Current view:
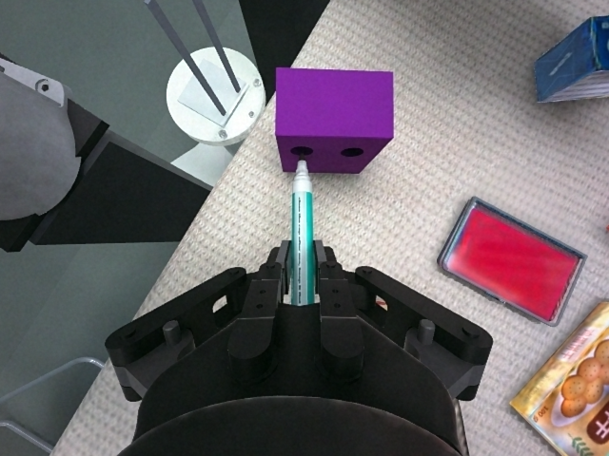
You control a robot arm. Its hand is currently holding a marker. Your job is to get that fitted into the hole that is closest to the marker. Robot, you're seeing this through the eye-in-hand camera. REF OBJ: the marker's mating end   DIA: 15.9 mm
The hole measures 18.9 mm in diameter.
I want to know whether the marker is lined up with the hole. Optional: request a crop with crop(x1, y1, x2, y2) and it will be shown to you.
crop(240, 120, 350, 230)
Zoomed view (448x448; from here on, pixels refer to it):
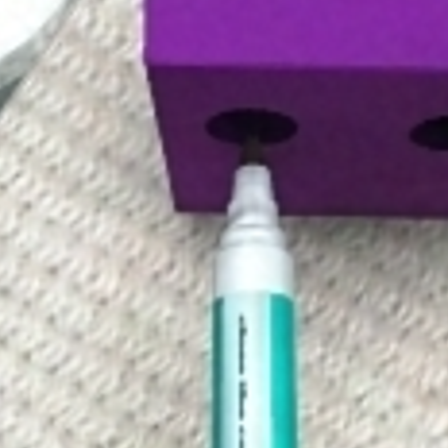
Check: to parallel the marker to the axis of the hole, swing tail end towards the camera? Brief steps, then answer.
If it were straight, the marker would be seen about 69° from end-on
It's seen about 58° from end-on
Its tail end leans 69 - 58 = 11° towards the camera, so its leading end points away from the camera
Final answer: no
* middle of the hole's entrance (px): (251, 128)
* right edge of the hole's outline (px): (299, 129)
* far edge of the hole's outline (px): (251, 145)
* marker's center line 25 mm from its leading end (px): (253, 253)
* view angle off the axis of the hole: 68 degrees
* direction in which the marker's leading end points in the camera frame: [-0.01, -0.97, 0.24]
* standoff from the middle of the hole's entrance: 1.7 mm
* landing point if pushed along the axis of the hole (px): (252, 131)
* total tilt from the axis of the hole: 11 degrees
